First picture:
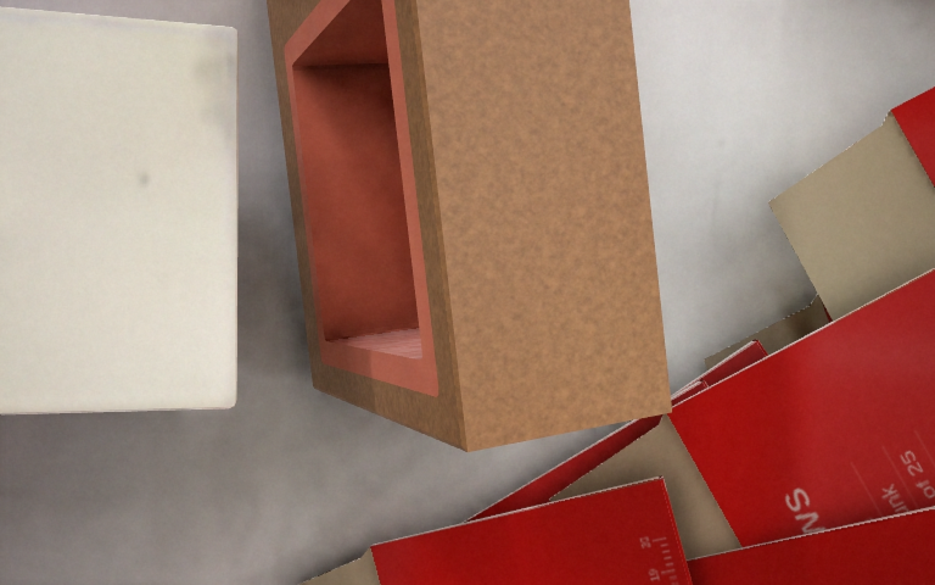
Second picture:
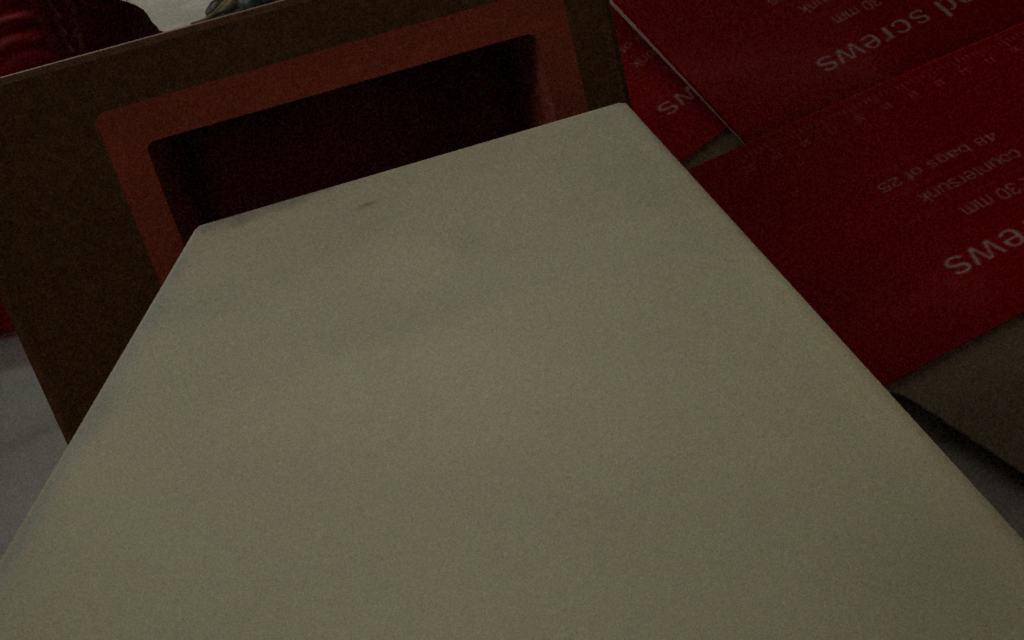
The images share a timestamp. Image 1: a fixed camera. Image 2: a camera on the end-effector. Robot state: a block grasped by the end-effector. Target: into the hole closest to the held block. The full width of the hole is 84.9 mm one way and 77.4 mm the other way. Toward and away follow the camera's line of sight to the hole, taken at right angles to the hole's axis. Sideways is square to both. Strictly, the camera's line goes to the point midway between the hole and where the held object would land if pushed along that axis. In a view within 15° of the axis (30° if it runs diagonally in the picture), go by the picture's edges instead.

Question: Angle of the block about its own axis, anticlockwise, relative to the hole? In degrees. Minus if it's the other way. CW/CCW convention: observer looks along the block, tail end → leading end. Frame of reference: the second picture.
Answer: +1
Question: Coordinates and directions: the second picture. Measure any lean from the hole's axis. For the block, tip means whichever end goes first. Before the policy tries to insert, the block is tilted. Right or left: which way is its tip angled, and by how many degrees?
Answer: Right, 8 degrees
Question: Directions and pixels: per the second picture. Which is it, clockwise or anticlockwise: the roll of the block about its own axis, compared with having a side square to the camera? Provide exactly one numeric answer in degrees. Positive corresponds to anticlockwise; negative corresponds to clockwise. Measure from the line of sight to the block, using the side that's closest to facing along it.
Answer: +9
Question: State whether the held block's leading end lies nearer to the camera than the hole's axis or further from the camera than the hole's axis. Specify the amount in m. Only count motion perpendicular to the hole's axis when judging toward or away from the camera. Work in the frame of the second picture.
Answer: Further, 0.0117 m
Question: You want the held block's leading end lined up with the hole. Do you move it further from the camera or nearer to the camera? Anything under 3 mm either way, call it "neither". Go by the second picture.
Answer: Nearer
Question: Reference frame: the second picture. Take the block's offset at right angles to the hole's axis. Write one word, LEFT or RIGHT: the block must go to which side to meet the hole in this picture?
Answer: LEFT
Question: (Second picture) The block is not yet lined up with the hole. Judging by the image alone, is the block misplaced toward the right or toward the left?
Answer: Toward the right
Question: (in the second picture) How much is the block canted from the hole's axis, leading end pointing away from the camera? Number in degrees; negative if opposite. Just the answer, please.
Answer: -4
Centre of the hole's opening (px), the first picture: x=346, y=188
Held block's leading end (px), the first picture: x=225, y=233
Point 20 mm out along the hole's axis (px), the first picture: x=262, y=195
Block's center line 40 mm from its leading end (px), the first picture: x=44, y=228
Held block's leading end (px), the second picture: x=477, y=373
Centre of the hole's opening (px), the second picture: x=406, y=289
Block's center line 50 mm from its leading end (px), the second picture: x=498, y=533
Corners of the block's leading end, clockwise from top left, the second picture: x=193, y=224, x=626, y=98, x=716, y=498, x=353, y=600
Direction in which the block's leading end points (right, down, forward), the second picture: [-0.09, -0.40, 0.91]
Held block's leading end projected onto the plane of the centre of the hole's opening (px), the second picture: x=455, y=327
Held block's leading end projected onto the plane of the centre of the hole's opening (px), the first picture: x=339, y=222
